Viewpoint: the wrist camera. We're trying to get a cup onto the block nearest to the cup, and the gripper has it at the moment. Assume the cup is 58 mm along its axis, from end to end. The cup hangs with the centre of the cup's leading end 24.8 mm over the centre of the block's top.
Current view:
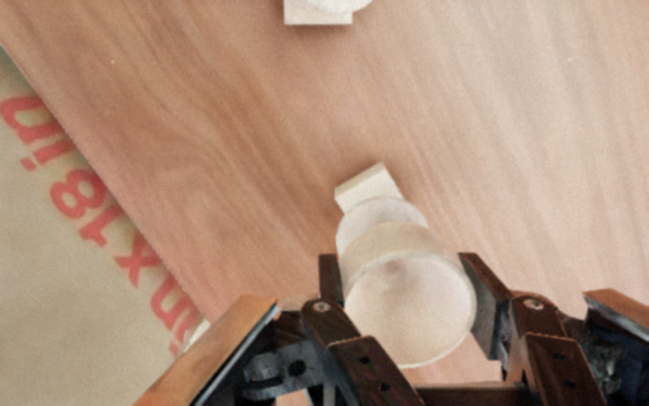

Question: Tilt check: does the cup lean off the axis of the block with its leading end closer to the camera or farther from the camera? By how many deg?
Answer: 0.4 degrees closer
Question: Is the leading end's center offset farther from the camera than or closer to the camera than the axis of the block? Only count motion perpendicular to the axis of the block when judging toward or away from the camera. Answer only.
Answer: Farther
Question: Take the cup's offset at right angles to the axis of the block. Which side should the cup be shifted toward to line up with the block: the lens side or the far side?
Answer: the lens side
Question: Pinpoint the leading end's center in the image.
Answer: [381, 237]
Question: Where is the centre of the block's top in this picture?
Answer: [373, 207]
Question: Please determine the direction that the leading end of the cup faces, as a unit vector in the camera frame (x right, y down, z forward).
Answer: [-0.03, -0.37, 0.93]
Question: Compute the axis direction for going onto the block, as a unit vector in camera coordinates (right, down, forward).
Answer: [0.00, -0.37, 0.93]
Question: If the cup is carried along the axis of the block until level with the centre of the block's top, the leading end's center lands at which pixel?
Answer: [375, 215]
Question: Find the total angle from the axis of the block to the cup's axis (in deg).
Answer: 1.5
